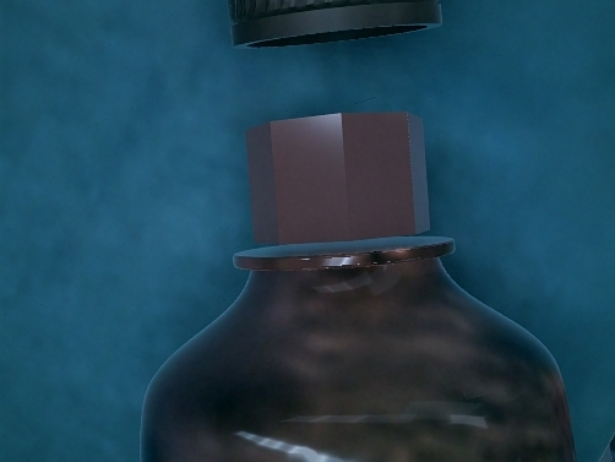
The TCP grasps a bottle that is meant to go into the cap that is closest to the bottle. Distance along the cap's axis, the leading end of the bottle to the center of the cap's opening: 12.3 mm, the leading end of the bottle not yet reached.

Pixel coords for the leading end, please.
(334, 123)
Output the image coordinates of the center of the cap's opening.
(336, 36)
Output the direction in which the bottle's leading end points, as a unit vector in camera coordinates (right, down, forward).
[-0.07, -1.00, -0.04]
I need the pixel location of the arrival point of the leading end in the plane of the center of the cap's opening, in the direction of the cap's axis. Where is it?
(325, 35)
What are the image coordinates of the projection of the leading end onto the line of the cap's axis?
(344, 120)
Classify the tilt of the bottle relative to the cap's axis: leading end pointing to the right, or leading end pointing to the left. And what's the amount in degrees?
1° right
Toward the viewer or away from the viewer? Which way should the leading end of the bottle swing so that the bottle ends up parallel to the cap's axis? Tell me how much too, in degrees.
9° toward
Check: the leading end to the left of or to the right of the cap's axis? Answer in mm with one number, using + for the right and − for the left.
-1.6
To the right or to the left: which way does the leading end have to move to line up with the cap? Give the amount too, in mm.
1.6 mm right
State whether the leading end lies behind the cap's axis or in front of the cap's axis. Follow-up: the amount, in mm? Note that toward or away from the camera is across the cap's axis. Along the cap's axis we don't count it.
Unclear from this view: somewhere between 12.0 mm in front and 2.0 mm behind. I'd look again from closer, or from another side.
